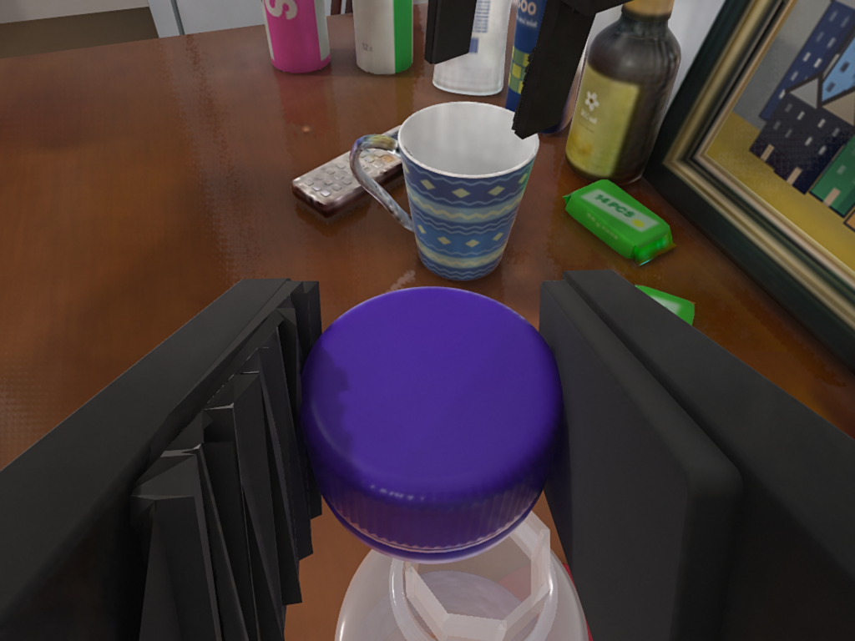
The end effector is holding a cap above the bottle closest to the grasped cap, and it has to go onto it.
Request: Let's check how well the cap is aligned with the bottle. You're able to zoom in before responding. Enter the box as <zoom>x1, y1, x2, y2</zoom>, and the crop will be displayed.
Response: <zoom>180, 231, 590, 641</zoom>
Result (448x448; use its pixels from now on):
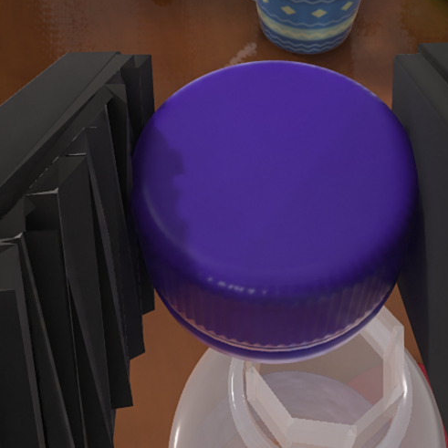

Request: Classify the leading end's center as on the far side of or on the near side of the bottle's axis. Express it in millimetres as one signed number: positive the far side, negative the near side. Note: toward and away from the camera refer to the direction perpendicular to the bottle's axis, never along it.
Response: 1.1

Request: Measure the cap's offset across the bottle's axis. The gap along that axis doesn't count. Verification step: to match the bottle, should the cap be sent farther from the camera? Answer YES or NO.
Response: NO

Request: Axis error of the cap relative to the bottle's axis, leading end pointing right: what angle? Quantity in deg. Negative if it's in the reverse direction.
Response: 1

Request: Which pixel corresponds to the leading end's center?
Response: (273, 239)

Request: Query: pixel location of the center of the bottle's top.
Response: (327, 348)

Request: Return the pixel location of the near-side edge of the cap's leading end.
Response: (253, 364)

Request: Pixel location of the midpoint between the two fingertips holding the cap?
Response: (271, 161)

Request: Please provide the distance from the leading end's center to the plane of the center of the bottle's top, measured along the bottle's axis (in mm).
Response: 28.1

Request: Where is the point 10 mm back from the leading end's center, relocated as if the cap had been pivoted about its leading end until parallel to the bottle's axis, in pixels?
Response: (275, 192)

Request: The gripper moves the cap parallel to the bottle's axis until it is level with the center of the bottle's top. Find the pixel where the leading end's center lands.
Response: (270, 332)
